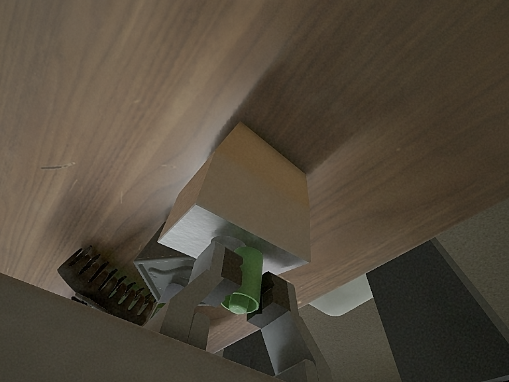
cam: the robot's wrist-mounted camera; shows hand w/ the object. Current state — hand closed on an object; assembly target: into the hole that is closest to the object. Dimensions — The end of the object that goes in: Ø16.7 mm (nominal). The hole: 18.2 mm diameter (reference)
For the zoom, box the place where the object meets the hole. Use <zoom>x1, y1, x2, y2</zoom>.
<zoom>180, 170, 330, 320</zoom>
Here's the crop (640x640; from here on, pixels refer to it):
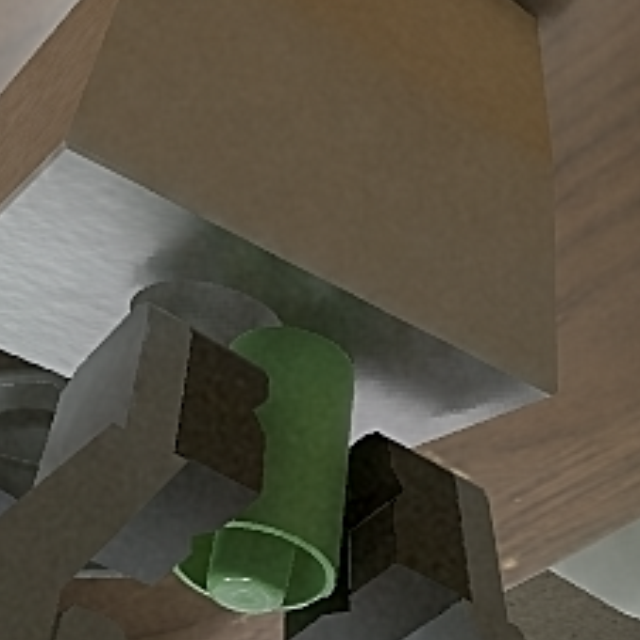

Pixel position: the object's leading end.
x=290, y=368

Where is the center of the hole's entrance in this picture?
x=206, y=321

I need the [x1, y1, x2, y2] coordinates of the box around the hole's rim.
[129, 280, 282, 359]

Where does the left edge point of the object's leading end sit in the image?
x=225, y=353

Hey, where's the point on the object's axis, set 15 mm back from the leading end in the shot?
x=266, y=484

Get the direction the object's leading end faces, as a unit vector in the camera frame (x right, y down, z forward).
[0.14, -0.61, 0.78]

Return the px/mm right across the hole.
8.6

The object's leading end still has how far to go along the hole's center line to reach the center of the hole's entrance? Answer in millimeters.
2.7 mm

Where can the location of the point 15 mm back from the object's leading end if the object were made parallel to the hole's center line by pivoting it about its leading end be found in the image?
x=268, y=496

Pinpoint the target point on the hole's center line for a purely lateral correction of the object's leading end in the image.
x=201, y=342

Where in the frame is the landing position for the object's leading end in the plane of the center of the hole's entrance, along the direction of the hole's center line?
x=293, y=347

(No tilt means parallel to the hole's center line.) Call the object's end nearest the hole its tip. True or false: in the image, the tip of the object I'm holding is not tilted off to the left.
True

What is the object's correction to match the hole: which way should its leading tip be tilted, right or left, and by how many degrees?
Left, 2 degrees

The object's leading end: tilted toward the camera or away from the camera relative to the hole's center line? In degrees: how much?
10 deg away

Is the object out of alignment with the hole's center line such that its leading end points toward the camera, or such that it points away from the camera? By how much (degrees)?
10 deg away

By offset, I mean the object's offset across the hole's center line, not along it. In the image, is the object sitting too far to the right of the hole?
Yes

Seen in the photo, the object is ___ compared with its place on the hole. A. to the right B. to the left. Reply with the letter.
A

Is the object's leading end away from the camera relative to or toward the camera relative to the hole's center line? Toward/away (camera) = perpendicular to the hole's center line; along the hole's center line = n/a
Away

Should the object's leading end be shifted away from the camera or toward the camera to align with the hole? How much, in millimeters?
2.2 mm toward

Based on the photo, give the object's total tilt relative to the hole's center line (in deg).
10
